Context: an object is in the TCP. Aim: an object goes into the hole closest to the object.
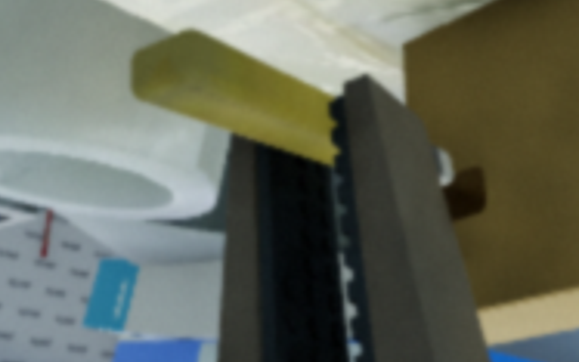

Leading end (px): (432,173)
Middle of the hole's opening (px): (460,194)
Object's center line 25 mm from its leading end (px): (377,151)
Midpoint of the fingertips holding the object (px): (332,143)
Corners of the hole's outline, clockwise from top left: (434,179), (482,163), (487,211), (437,226)
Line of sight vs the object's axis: 24 degrees
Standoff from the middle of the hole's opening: 10.4 mm
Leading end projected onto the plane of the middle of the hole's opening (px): (463,186)
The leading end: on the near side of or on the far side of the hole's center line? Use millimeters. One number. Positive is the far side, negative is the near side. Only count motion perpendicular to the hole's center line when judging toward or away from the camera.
-0.3
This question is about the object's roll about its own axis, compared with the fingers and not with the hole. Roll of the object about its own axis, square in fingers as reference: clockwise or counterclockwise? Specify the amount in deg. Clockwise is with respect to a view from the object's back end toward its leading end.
2 degrees clockwise
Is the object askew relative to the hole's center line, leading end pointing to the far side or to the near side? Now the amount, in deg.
19 degrees to the far side
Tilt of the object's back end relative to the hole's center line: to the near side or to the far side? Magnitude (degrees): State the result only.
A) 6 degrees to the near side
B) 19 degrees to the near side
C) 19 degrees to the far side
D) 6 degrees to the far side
B
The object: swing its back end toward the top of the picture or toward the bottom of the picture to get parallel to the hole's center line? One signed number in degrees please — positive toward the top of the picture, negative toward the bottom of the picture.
0
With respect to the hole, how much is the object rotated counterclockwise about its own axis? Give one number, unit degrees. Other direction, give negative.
+5
